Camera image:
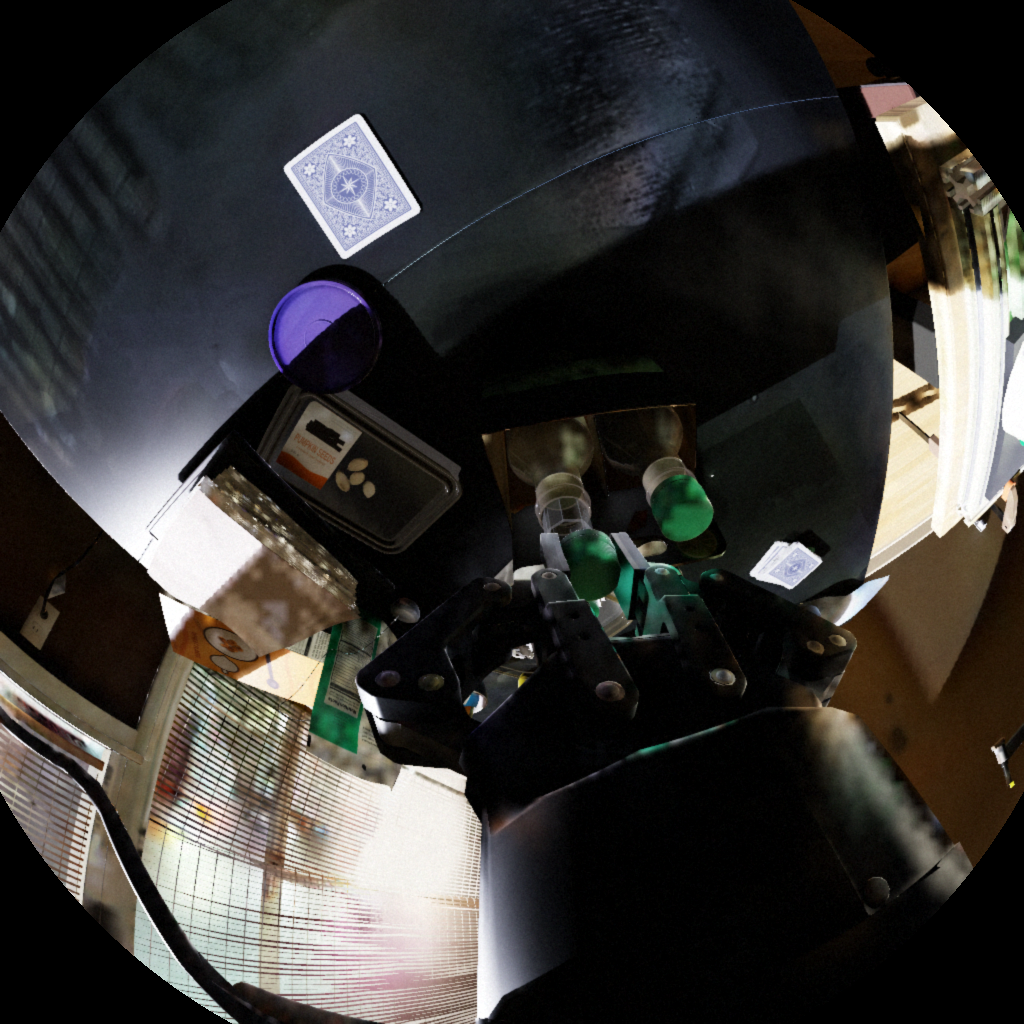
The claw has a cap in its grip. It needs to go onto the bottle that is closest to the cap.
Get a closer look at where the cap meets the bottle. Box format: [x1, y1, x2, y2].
[540, 500, 650, 610]
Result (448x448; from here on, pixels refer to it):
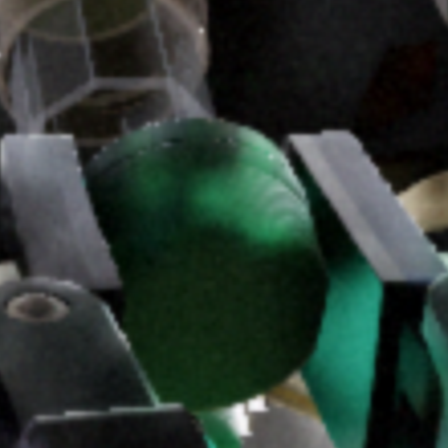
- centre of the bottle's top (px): [118, 148]
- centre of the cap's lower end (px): [180, 213]
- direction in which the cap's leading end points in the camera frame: [-0.01, -0.56, 0.83]
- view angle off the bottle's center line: 45.5 deg
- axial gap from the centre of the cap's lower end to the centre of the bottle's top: 4.7 mm
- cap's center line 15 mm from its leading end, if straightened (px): [205, 323]
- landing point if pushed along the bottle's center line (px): [173, 180]
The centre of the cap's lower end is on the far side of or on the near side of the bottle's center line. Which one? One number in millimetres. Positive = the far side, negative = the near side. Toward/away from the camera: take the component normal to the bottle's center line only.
+6.6
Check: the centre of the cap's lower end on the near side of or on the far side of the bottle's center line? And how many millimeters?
far side, 6.6 mm
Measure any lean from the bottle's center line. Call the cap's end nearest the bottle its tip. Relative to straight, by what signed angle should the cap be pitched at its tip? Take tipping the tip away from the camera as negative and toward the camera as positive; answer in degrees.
+6.8°
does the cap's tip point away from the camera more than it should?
yes
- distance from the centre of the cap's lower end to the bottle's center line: 8.2 mm
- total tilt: 6.8 deg
